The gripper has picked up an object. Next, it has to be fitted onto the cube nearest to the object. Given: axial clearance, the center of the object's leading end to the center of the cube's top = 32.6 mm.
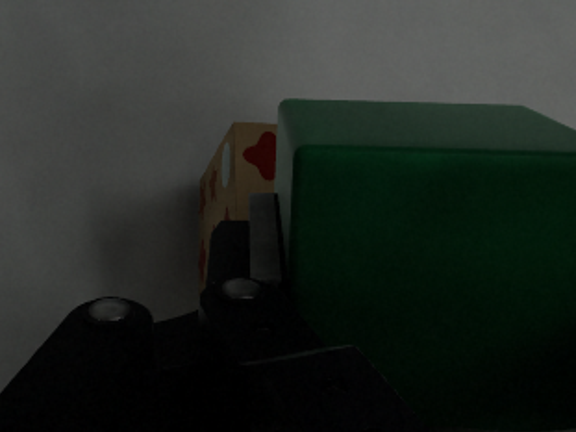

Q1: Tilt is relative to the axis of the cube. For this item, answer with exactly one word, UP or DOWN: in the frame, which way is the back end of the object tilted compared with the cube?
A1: DOWN

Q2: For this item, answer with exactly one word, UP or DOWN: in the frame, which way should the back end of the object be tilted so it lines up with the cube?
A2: UP

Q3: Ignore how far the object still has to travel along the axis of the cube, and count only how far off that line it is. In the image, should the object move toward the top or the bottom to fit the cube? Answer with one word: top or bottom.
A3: top

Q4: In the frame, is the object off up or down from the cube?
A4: down

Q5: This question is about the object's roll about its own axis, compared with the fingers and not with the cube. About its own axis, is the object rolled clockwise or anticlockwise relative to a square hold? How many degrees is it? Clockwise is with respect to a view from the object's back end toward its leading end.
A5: 1 degree clockwise

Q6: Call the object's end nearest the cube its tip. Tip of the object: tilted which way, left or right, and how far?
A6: 10° to the right
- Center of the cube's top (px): (342, 229)
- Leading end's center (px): (393, 220)
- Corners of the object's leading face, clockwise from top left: (278, 97), (527, 104), (499, 334), (268, 328)
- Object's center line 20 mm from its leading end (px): (412, 250)
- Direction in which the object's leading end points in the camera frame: [0.00, -0.28, 0.96]
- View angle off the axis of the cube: 23 degrees
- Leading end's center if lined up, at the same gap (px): (394, 194)
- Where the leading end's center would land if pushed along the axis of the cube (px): (341, 251)
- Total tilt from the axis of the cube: 32 degrees
